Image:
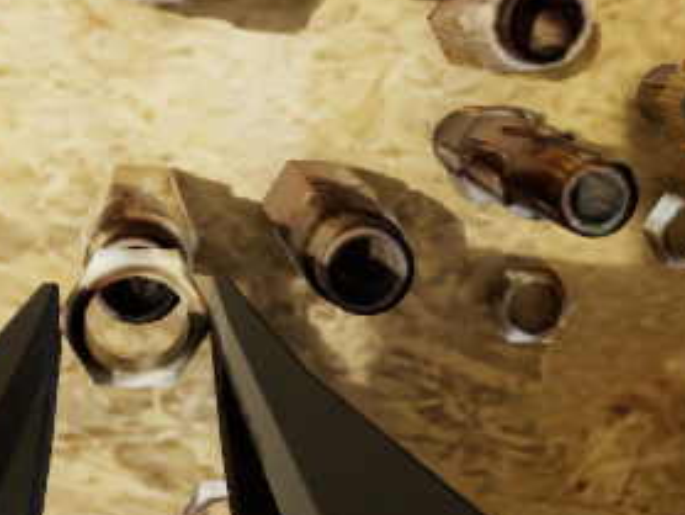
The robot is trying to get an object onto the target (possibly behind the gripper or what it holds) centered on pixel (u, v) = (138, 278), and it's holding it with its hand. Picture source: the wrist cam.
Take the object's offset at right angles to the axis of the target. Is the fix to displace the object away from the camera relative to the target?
Yes

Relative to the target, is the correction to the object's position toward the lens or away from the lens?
Away from the lens

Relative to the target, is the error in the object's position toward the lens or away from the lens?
Toward the lens
